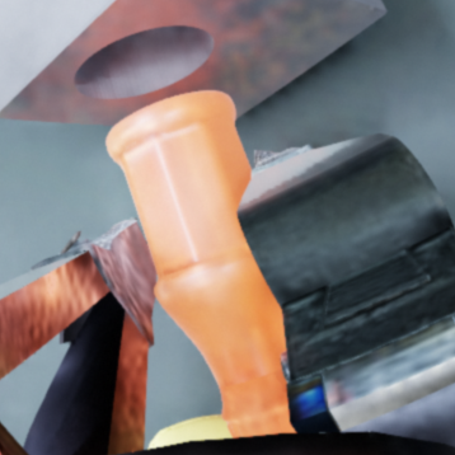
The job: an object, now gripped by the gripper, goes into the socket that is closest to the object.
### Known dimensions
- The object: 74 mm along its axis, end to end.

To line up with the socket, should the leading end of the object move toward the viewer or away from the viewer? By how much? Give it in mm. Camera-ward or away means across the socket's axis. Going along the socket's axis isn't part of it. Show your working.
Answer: Leading end at x=167, y=117, socket at x=144, y=65
Gap along the axis ≈ 9.1 mm
Pushed straight in, it lands at x=155, y=82
Its miss has a component of 19.8 px away from the viewer
Scale that way ≈ 1.86 px/mm
Offset = 19.8 / 1.86 = 10.6 mm
Answer: toward, 10.6 mm
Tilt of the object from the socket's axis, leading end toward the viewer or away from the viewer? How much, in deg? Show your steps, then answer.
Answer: If it were straight, the object would be seen about 69° from end-on
It's seen about 73° from end-on
Its tail end leans 73 - 69 = 4° away from the viewer, so its leading end points toward the viewer
Answer: toward, 4°
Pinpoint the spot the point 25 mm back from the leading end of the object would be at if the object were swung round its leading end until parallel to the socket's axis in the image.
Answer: x=202, y=219
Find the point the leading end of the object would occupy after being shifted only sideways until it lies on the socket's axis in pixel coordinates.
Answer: x=156, y=102
